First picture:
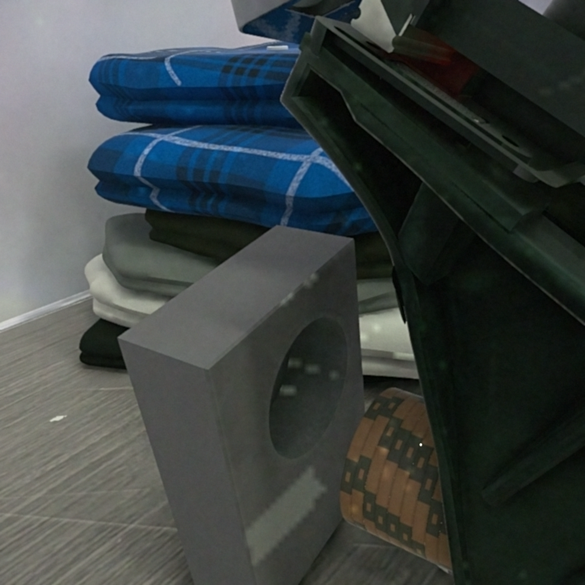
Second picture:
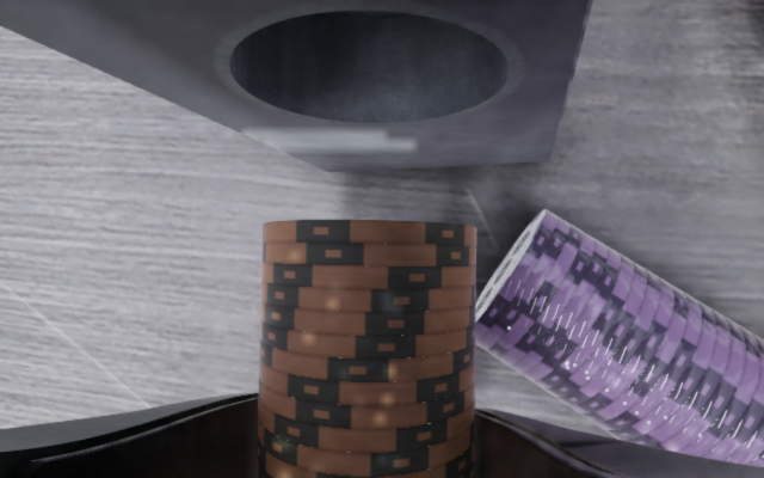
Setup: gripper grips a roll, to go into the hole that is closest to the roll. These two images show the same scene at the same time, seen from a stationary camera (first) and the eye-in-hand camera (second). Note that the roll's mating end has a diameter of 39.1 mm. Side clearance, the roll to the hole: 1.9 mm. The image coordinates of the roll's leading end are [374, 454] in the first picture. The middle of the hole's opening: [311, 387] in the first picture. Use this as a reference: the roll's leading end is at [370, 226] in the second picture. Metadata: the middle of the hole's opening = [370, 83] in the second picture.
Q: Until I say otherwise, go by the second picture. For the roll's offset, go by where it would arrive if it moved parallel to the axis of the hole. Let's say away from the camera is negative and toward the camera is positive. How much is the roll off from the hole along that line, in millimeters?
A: -14 mm
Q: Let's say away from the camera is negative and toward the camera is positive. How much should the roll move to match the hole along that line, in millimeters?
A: +14 mm
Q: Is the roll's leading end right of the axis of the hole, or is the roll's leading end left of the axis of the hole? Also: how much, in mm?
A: 0 mm
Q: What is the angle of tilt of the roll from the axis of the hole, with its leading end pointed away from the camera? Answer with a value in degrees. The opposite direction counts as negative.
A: -0.8
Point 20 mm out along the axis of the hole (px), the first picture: [372, 408]
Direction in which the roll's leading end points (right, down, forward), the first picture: [-0.82, -0.22, 0.52]
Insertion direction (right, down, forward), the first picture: [-0.83, -0.20, 0.52]
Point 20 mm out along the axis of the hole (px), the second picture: [368, 208]
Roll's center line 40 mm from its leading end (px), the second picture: [365, 443]
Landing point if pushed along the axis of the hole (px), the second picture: [371, 110]
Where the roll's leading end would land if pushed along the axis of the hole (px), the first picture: [308, 429]
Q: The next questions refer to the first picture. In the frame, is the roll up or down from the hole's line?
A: It's down from the line in the frame.
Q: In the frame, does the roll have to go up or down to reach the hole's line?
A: It has to go up in the frame.
